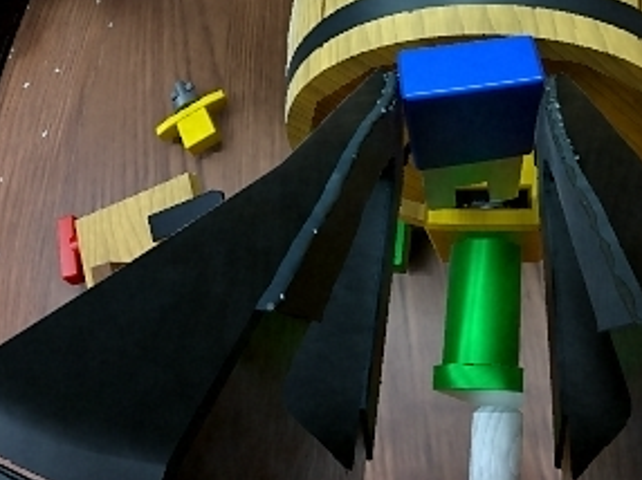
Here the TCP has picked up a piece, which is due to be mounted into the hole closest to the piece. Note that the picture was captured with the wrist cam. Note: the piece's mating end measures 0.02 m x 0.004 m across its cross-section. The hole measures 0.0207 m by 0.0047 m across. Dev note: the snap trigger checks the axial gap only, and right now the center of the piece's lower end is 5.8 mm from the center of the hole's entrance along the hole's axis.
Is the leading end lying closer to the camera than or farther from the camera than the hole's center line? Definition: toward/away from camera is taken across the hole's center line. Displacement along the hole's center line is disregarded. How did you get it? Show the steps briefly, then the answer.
Leading end at (471, 201), hole at (483, 197)
Gap along the axis ≈ 5.8 mm
Pushed straight in, it lands at (474, 211)
Its miss has a component of 11.6 px closer to the camera
Scale that way ≈ 3.84 px/mm
Offset = 11.6 / 3.84 = 3.0 mm
So: Closer
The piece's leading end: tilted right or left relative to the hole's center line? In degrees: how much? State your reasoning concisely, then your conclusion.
Leading end at (471, 201)
50 mm back along its center line: (470, 67)
If it were straight, that would be at (441, 70)
The difference has a component of 29.2 px right
At about 6.5 px/mm, that's 29.2 / 6.5 = 4.5 mm
Its rear end leans asin(4.5 / 50) = 5° that way, so its leading end points left
So: Left, 5°
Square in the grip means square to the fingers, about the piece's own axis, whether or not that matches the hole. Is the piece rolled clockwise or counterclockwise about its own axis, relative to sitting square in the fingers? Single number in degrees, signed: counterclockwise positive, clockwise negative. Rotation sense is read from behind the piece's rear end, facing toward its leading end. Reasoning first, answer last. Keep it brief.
Across its leading end, its midline runs from (429, 207) to (513, 195)
Square in the fingers, that would run from (429, 200) to (514, 202)
So it's rolled about 11° counterclockwise
So: 11
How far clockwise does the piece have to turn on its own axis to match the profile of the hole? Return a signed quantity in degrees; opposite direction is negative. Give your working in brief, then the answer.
Across its leading end, its midline runs from (429, 207) to (513, 195)
Matched to the hole, that would run from (429, 199) to (514, 202)
So it's rolled about 12° counterclockwise
So: 12
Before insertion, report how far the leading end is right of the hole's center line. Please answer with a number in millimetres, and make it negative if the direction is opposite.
-2.9
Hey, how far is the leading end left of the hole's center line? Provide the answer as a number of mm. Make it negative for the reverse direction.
2.9
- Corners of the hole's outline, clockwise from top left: (439, 186), (529, 186), (529, 207), (437, 207)
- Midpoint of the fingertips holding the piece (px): (472, 103)
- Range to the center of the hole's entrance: 14.0 cm
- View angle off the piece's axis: 24°
